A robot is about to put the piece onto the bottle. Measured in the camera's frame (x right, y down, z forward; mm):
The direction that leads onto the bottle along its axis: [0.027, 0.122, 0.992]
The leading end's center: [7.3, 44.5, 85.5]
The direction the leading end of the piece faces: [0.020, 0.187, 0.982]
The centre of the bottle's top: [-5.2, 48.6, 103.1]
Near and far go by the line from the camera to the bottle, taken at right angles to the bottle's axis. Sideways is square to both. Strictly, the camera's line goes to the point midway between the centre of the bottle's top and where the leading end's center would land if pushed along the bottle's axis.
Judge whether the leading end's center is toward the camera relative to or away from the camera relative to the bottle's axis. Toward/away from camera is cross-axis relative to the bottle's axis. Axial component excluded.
toward
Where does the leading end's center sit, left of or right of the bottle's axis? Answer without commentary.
right
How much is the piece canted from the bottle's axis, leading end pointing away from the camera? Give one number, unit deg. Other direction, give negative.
4
